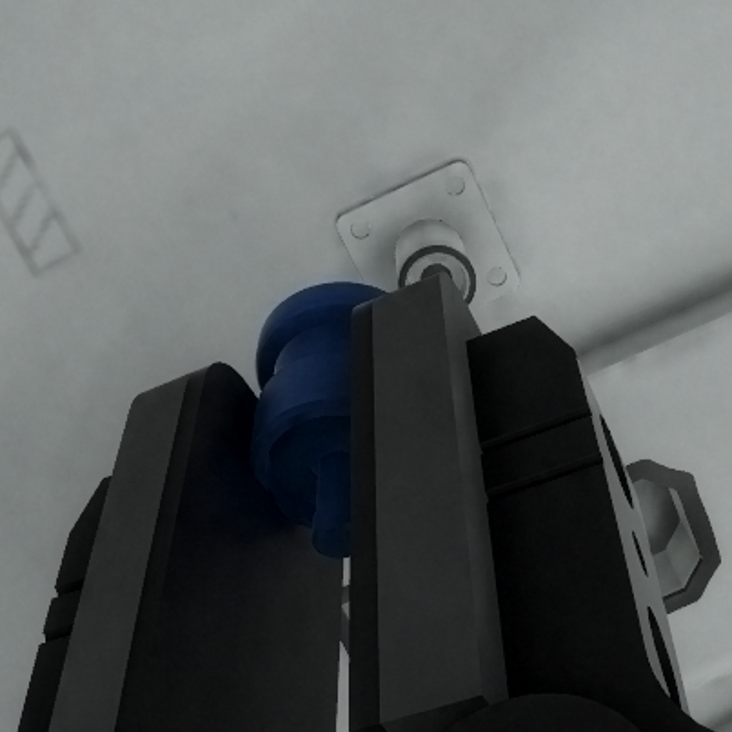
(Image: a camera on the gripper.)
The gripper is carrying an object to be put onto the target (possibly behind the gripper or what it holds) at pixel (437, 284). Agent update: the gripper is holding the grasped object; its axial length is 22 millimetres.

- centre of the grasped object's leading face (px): (344, 350)
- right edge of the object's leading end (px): (430, 352)
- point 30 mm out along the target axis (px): (461, 376)
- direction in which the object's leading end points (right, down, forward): [0.02, -0.68, 0.74]
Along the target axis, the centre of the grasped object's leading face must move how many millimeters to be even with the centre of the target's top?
Can't tell exactly when looking along the axis: about 22 to 34 mm. A side view would settle it.
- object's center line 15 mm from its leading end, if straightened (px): (340, 416)
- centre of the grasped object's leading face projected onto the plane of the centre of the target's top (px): (348, 276)
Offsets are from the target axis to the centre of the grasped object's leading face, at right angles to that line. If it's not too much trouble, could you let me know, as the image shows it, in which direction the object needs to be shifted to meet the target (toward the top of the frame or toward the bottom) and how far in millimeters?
Toward the bottom of the frame, 1 mm
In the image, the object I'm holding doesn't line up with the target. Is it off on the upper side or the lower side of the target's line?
upper
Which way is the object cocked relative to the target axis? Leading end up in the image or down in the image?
up
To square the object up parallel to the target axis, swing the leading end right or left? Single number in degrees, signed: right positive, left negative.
-1
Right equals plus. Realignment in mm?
10 mm
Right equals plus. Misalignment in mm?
-10 mm
